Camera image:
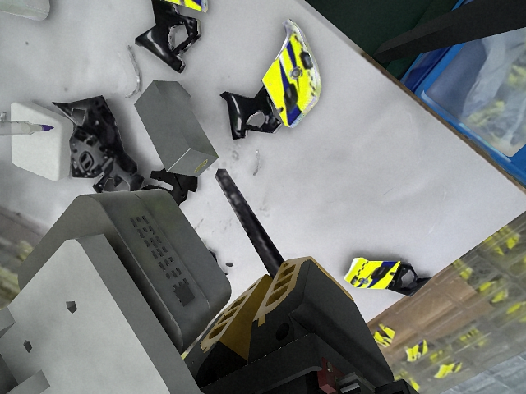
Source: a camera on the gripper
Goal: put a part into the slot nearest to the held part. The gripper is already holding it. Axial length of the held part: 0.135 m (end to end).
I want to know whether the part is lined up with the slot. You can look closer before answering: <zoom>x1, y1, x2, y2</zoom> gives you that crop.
<zoom>150, 120, 260, 230</zoom>
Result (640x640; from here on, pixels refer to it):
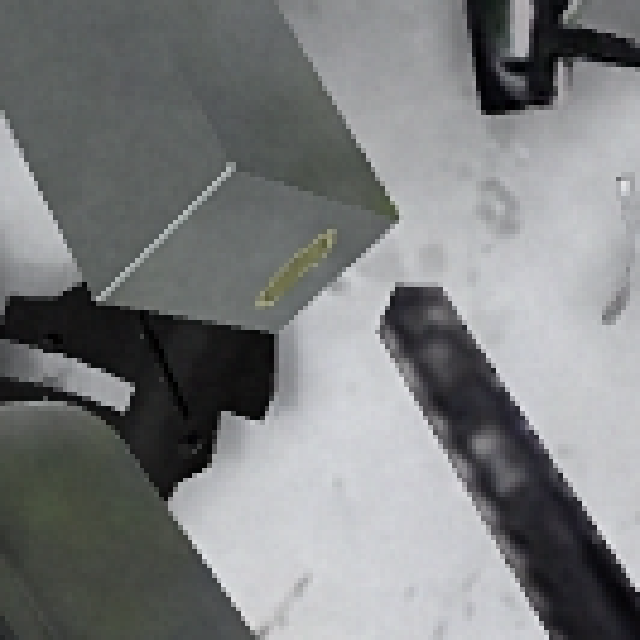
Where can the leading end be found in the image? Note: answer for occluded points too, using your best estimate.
[393, 287]
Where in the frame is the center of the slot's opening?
[295, 269]
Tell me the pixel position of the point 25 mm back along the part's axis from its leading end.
[490, 445]
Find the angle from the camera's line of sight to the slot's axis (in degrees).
60.1
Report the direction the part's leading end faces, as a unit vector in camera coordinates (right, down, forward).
[-0.52, -0.81, 0.28]
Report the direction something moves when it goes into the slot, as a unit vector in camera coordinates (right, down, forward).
[-0.50, -0.82, 0.29]
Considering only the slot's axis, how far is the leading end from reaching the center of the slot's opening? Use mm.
7.9 mm
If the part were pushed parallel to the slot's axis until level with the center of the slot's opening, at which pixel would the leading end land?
[365, 239]
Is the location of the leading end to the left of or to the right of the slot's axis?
Right
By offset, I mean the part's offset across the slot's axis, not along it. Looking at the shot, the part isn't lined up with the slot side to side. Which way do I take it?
Left
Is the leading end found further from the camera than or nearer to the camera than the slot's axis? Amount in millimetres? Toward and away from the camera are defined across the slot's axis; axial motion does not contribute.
1.3 mm further
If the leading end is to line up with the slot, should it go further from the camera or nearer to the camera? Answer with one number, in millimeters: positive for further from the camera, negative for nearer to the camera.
-1.3
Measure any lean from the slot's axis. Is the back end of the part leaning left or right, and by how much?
Right, 1.7°
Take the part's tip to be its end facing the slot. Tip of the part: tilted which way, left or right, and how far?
1.7° to the left
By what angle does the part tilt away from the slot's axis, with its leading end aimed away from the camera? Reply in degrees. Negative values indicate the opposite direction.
-0.6
